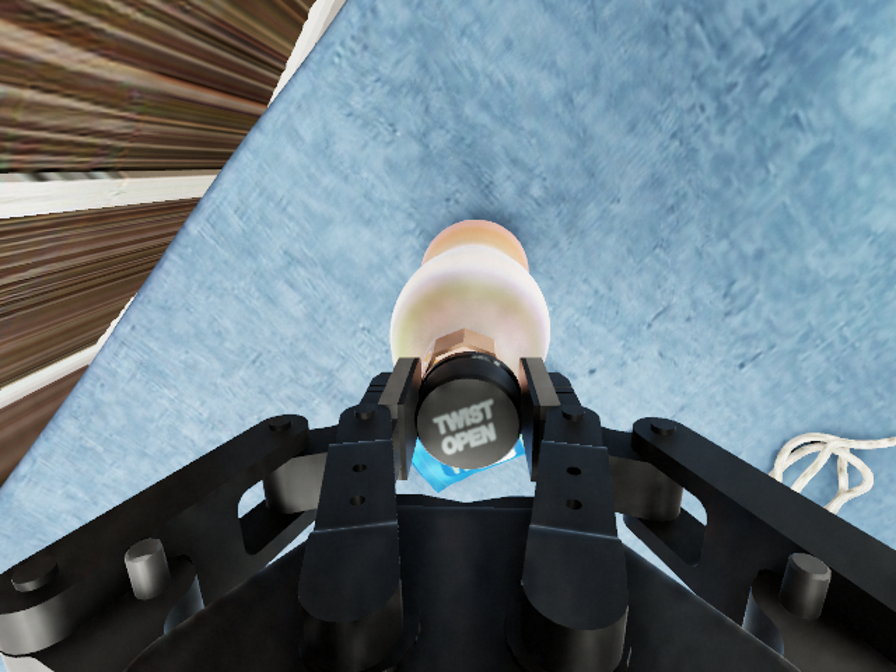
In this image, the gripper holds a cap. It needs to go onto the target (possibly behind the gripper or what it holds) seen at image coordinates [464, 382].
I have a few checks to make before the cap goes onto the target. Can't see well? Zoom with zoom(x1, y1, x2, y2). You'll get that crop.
zoom(390, 300, 580, 490)
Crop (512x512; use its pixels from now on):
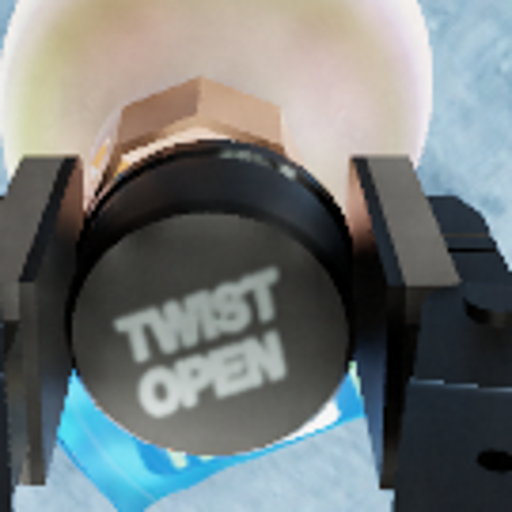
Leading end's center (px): [215, 268]
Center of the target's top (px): [199, 222]
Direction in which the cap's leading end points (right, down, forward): [0.06, -0.32, 0.95]
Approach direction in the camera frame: [0.05, -0.33, 0.94]
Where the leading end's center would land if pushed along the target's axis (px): [215, 260]
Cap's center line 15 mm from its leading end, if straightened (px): [214, 332]
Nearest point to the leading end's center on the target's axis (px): [199, 230]

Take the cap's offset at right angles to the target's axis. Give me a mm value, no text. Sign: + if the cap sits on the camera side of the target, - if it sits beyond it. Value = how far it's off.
-4.9

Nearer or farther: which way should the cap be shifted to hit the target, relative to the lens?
Nearer
